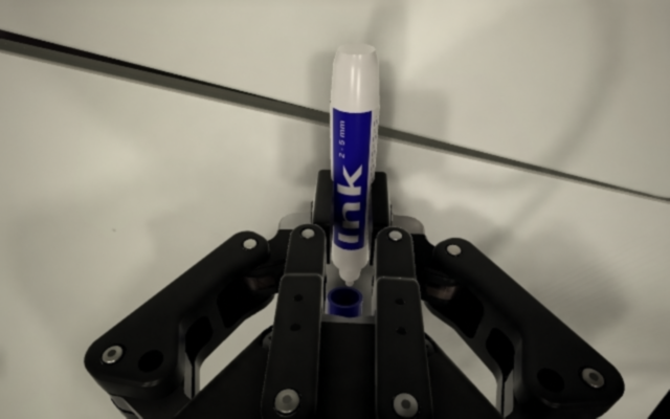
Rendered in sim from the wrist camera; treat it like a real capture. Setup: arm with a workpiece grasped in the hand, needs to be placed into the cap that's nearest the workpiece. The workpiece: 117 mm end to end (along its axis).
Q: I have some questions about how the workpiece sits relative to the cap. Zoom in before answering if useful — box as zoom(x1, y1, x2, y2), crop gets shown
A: zoom(290, 220, 400, 330)
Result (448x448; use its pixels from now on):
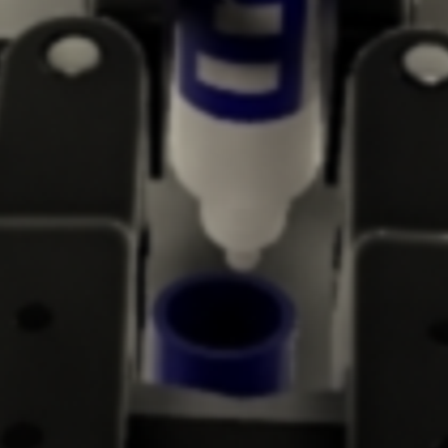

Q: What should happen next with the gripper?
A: Swing the workpiece's back end 15.7° away from the viewer, pivoting on its leading end. Shift the workpiece 2.1 mm to the left and 2.5 mm toward the viewer. Then slide it straight in.

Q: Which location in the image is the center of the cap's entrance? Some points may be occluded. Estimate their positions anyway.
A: (223, 313)

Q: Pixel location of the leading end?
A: (242, 258)

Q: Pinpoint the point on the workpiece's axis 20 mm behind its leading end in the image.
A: (245, 147)

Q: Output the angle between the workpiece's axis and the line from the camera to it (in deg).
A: 40.6

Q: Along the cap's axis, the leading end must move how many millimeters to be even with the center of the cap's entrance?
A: 6.6 mm

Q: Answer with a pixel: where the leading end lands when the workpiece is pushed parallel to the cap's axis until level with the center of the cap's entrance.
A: (240, 302)

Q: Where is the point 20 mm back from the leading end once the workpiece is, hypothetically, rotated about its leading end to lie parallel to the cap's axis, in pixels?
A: (246, 119)
